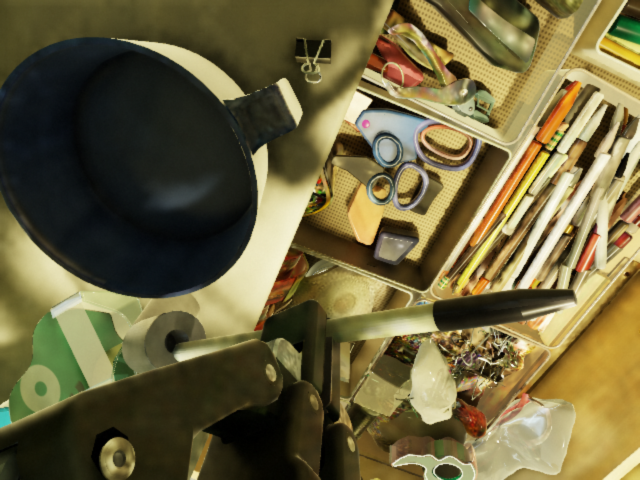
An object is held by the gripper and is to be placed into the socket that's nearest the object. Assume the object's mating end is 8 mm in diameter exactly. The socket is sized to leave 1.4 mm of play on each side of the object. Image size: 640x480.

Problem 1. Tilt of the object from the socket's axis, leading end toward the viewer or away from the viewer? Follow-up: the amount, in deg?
Toward, 18°

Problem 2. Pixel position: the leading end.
(180, 352)

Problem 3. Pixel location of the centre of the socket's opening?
(176, 341)

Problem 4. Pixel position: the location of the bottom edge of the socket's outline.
(178, 354)

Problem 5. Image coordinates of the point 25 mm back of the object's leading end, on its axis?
(220, 346)

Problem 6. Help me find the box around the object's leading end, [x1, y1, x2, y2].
[172, 342, 188, 361]

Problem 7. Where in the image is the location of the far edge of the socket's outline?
(188, 340)

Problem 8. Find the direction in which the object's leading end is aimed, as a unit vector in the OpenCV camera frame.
[-0.80, 0.23, 0.56]

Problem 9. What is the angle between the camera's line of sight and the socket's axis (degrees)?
19°

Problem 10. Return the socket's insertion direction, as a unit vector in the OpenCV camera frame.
[-0.58, 0.23, 0.78]

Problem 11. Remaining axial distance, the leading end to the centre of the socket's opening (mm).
3.5 mm

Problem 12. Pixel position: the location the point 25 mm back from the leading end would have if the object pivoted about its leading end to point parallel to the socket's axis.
(203, 349)

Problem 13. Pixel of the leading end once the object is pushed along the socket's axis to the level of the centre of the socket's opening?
(178, 352)
